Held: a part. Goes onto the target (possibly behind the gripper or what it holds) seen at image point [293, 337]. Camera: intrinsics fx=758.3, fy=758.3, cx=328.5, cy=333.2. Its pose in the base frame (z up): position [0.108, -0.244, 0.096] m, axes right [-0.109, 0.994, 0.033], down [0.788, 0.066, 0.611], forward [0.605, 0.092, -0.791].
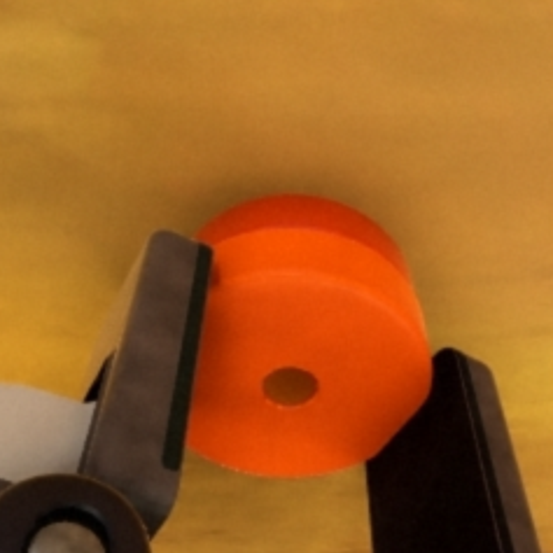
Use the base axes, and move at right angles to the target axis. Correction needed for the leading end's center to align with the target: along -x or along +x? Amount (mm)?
+x, 3.1 mm

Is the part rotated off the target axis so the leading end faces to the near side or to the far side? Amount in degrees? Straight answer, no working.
Near side, 3°

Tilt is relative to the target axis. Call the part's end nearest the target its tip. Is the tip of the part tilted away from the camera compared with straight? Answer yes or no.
no

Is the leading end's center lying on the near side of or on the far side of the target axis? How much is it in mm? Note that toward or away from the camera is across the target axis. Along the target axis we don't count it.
Near side, 3.2 mm

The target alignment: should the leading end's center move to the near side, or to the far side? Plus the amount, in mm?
Far side, 3.2 mm

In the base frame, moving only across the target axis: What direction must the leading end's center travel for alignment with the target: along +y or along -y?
+y

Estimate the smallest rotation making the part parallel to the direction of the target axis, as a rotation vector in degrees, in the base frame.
[0, -3, 0]

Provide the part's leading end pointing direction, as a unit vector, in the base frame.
[-0.05, -0.01, -1.00]

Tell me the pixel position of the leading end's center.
[289, 338]

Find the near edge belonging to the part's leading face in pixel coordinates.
[290, 224]

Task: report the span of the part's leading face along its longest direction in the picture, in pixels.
269 px

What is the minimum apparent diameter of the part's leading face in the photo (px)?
203 px

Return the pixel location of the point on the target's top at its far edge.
[291, 429]

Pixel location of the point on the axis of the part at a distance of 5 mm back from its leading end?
[289, 363]

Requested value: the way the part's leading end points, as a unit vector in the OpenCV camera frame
[-0.03, -0.65, 0.76]

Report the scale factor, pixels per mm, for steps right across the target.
7.0

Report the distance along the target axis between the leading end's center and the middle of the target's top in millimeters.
4.3 mm

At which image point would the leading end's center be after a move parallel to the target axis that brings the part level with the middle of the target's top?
[290, 320]

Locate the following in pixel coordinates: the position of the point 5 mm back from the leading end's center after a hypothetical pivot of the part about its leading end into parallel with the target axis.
[289, 362]

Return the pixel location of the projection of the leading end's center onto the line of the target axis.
[292, 356]
